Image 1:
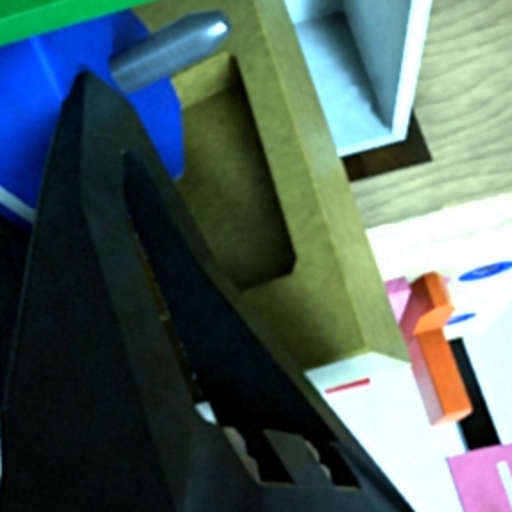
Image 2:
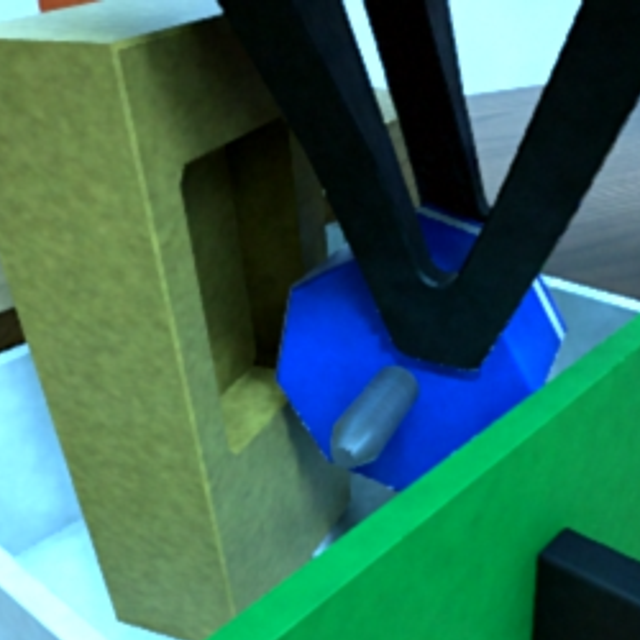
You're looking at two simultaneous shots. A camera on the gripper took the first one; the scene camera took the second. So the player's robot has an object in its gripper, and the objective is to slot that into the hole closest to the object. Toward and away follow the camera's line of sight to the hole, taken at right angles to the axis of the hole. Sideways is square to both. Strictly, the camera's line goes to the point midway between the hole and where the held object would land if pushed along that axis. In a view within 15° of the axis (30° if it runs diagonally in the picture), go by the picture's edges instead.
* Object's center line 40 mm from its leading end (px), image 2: (516, 391)
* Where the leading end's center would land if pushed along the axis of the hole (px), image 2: (295, 306)
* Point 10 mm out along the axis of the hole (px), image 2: (312, 296)

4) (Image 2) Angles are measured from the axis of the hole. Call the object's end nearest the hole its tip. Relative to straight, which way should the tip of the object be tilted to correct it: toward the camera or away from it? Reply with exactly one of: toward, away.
away

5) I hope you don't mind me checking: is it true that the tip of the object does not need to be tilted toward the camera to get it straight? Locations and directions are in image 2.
Yes
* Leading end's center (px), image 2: (311, 308)
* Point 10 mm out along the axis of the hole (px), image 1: (170, 166)

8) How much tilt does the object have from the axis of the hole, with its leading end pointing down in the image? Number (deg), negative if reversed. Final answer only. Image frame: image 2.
-13

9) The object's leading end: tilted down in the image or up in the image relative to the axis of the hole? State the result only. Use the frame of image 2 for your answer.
Up
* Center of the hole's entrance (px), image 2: (258, 288)
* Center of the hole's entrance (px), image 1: (195, 181)

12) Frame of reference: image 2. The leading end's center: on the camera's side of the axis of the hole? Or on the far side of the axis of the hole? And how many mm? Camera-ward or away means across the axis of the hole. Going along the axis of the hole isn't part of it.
Far side, 14 mm

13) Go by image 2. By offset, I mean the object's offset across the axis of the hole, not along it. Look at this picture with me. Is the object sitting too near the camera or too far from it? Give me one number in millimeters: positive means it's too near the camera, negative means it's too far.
-14 mm
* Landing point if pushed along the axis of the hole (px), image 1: (141, 165)

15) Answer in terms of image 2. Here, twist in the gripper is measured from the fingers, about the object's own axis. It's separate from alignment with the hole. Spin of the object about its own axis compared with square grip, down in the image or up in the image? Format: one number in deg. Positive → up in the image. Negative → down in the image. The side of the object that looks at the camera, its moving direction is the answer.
1

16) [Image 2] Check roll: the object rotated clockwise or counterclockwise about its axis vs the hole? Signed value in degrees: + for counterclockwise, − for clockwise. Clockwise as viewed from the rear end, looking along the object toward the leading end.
-3
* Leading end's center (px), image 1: (133, 161)
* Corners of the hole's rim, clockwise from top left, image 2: (176, 167), (286, 113), (315, 371), (231, 461)
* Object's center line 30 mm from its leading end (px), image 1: (37, 77)

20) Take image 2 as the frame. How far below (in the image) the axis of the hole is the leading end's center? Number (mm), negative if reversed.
2

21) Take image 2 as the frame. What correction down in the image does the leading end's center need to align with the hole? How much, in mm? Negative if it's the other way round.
-2
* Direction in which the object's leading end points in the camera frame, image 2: [-0.92, -0.38, 0.14]
